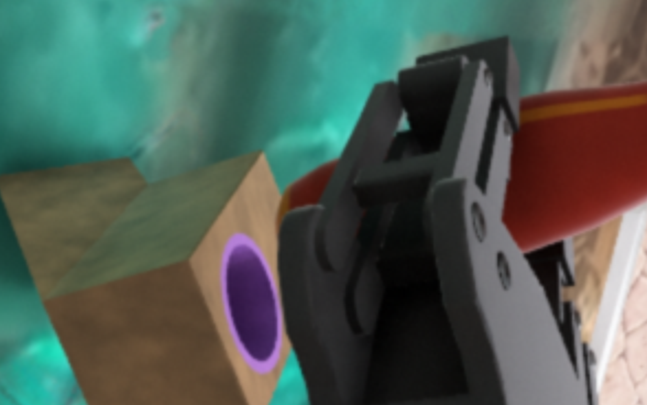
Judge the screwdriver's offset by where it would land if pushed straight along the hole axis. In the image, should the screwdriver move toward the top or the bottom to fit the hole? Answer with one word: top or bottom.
bottom
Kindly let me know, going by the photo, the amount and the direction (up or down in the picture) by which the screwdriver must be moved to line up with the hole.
Down, 10.5 mm
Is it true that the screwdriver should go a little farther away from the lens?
Yes
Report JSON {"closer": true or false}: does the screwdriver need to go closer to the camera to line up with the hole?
{"closer": false}
